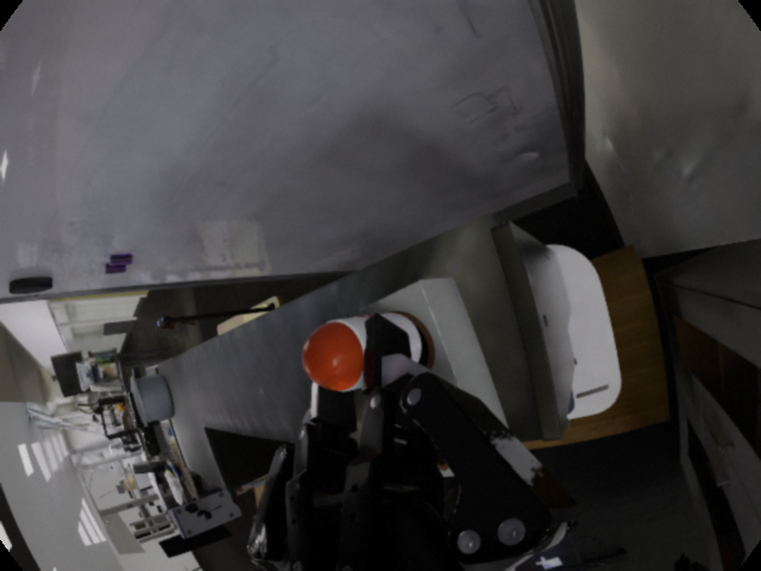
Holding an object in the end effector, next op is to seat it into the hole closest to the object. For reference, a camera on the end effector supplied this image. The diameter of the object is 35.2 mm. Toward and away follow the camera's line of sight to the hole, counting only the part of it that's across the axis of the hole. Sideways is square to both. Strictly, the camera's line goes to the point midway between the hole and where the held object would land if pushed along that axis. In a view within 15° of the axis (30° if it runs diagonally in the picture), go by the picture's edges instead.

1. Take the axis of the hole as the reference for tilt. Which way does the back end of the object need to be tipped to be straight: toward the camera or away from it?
The back end needs to be tipped away from the camera.
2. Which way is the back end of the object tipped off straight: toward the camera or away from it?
The back end is tipped toward the camera.
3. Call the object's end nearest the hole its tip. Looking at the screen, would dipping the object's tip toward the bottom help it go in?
No
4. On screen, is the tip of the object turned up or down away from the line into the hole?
down
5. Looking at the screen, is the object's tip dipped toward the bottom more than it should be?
Yes
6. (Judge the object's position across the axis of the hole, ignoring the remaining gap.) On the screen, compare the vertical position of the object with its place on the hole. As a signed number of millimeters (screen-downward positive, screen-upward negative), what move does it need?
+3.6 mm
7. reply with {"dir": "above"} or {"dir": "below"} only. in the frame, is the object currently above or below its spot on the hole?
{"dir": "above"}
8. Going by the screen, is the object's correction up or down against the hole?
The correction is down on the screen.
